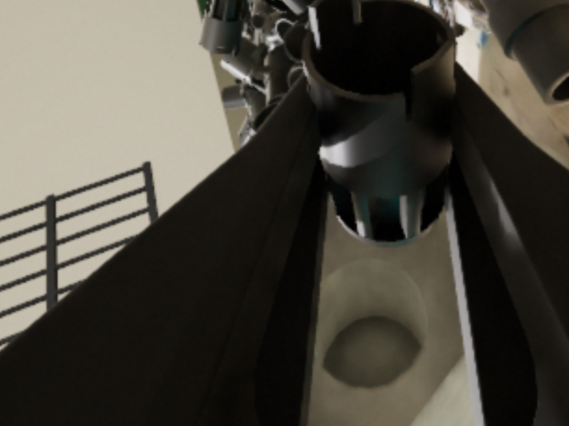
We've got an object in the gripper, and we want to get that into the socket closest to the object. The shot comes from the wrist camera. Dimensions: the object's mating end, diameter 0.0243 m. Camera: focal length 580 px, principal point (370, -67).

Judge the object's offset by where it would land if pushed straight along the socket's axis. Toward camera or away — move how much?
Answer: 5.3 mm toward the camera.
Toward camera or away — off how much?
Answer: 5.3 mm away from the camera.
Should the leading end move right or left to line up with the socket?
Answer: Left
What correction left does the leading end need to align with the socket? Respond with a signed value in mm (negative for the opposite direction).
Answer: 6.6
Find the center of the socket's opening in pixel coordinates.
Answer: (367, 317)
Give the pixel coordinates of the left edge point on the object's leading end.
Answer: (332, 201)
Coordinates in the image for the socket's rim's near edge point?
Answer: (372, 388)
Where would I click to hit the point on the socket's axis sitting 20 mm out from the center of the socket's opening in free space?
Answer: (361, 264)
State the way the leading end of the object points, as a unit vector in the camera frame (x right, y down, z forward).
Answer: [0.06, 0.86, 0.51]
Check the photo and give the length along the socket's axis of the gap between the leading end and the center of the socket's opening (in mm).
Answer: 32.9 mm
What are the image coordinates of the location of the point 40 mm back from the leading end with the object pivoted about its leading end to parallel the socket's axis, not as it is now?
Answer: (377, 34)
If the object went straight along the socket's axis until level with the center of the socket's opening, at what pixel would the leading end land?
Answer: (395, 288)
